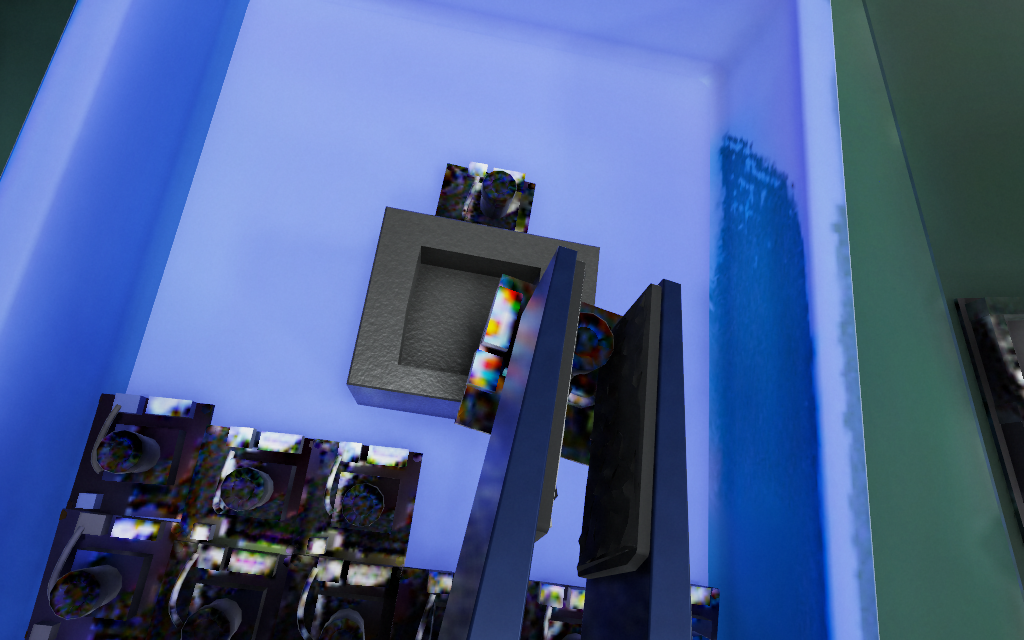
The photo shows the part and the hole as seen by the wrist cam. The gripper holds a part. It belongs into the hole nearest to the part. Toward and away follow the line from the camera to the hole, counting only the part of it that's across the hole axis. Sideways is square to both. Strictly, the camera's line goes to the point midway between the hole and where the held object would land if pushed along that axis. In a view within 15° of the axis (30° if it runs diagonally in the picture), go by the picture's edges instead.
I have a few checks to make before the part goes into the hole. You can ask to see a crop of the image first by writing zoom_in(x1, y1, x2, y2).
zoom_in(200, 40, 800, 640)
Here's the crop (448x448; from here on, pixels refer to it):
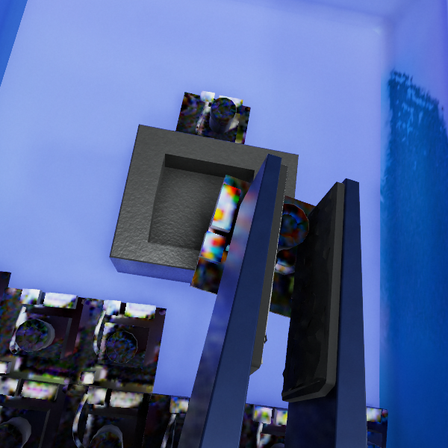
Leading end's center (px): [262, 248]
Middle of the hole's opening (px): [202, 204]
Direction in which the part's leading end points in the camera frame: [-0.19, 0.23, 0.95]
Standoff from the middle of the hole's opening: 41 mm
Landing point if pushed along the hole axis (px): [240, 268]
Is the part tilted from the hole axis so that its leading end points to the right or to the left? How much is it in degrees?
Left, 3.7°
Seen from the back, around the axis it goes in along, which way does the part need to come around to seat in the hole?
Counterclockwise
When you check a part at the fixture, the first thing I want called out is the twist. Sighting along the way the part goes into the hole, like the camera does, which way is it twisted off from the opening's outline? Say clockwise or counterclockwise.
clockwise
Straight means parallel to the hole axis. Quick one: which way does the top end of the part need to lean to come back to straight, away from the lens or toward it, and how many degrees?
Away from the lens, 2.2°
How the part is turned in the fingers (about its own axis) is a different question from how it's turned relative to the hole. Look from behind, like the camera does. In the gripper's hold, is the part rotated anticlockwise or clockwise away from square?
It's rotated clockwise by 2.6 degrees.
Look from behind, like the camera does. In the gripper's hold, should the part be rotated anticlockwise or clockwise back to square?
It should be rotated anticlockwise by 2.6 degrees.
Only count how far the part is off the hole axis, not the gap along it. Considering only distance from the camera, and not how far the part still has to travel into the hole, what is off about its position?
It is too close to the camera
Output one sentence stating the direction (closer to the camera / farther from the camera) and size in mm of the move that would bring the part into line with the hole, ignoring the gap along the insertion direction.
Move it 16 mm farther from the camera.
